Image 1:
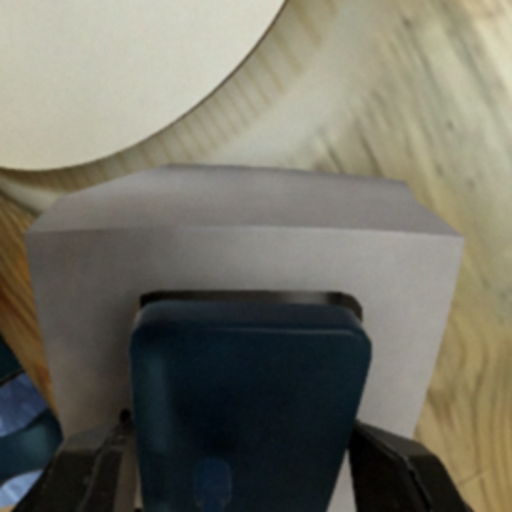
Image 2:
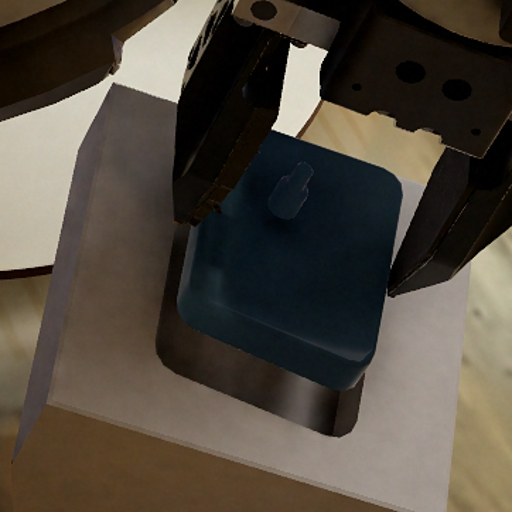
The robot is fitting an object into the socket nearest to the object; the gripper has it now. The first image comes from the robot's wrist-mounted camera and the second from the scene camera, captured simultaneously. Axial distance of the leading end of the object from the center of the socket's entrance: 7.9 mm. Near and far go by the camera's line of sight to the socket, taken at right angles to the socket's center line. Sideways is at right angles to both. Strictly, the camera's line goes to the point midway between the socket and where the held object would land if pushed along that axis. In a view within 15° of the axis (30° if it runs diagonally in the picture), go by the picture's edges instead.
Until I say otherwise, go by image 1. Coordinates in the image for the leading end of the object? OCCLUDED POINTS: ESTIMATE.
(242, 422)
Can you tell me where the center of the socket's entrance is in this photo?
(243, 411)
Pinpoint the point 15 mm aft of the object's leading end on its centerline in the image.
(246, 468)
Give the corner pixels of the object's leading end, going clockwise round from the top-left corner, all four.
(133, 298), (363, 304), (319, 508), (146, 507)
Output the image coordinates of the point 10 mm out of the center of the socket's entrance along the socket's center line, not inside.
(246, 439)
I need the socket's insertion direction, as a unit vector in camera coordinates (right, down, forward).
[0.03, -0.55, 0.83]
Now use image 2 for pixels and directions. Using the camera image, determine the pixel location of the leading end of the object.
(283, 265)
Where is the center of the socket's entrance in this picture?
(273, 296)
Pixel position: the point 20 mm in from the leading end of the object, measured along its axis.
(314, 215)
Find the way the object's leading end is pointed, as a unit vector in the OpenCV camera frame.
[-0.35, 0.58, 0.74]
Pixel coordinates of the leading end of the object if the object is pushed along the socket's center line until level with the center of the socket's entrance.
(271, 284)
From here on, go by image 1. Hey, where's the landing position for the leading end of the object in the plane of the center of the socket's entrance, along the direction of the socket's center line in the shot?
(240, 401)
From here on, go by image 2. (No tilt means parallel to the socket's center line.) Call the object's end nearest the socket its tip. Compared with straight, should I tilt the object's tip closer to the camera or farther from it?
Farther from the camera.
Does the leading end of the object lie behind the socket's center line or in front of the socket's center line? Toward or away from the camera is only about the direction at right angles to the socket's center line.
Behind
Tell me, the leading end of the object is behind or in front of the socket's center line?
Behind
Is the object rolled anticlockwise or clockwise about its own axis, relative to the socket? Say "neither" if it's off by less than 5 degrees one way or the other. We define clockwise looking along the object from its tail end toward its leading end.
neither
